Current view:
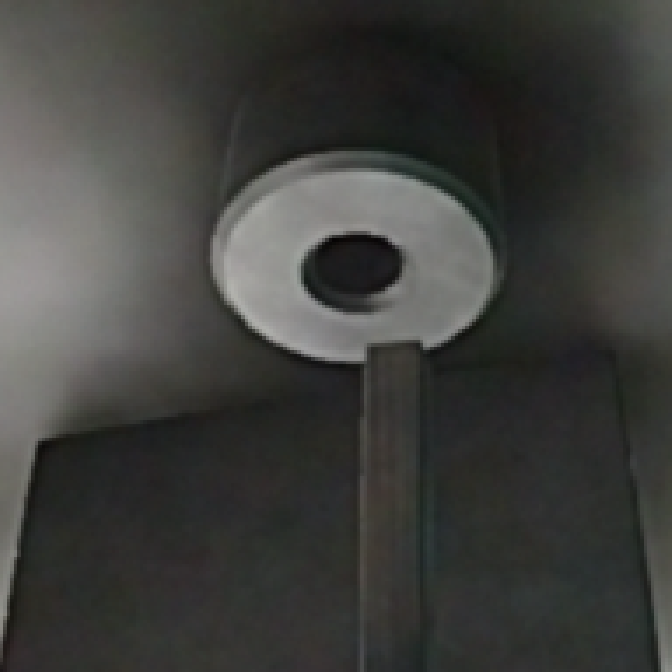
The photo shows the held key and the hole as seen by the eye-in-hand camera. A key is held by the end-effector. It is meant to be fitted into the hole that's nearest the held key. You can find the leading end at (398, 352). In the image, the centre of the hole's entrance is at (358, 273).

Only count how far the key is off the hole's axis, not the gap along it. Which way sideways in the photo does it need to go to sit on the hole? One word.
left
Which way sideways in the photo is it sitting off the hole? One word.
right
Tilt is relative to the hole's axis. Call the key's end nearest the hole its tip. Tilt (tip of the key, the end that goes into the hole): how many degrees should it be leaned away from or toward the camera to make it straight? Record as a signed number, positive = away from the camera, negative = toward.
11°
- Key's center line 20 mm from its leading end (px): (398, 484)
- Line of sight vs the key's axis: 60°
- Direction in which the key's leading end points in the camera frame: [-0.04, -0.93, 0.36]
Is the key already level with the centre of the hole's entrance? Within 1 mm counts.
No
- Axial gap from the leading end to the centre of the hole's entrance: 16 mm
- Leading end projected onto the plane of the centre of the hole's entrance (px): (398, 273)
